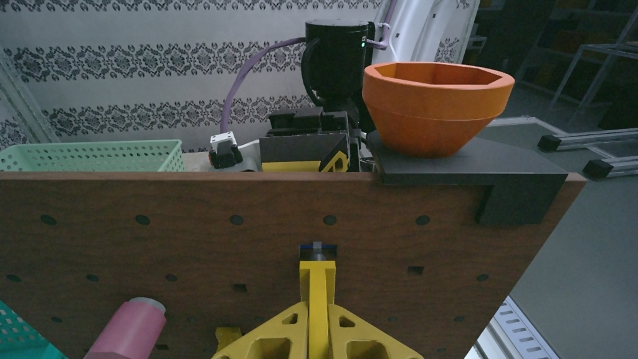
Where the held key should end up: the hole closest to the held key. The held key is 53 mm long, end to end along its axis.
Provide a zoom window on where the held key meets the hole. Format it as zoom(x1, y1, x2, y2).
zoom(260, 199, 420, 359)
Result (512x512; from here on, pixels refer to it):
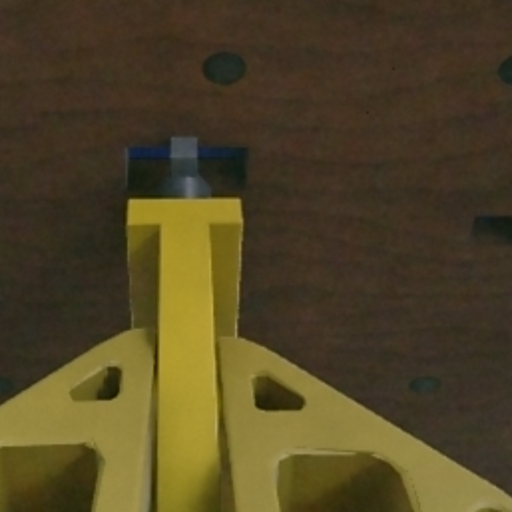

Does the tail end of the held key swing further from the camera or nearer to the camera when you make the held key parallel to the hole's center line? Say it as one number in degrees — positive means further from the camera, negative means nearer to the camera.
2.7

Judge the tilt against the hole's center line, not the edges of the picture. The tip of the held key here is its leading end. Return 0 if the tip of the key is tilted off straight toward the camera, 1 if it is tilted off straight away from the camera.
1

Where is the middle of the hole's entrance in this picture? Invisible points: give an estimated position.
(186, 168)

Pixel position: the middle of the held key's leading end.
(183, 175)

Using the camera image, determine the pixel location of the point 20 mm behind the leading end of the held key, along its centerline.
(184, 295)

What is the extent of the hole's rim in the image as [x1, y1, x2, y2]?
[124, 148, 248, 188]

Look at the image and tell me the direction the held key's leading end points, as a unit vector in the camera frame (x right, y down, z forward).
[-0.02, -0.52, 0.85]

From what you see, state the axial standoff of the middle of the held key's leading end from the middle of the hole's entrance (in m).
0.0011 m

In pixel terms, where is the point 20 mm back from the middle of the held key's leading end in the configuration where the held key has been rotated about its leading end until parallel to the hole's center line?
(182, 299)

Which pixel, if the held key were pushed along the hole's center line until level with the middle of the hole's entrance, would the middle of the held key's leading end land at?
(183, 169)
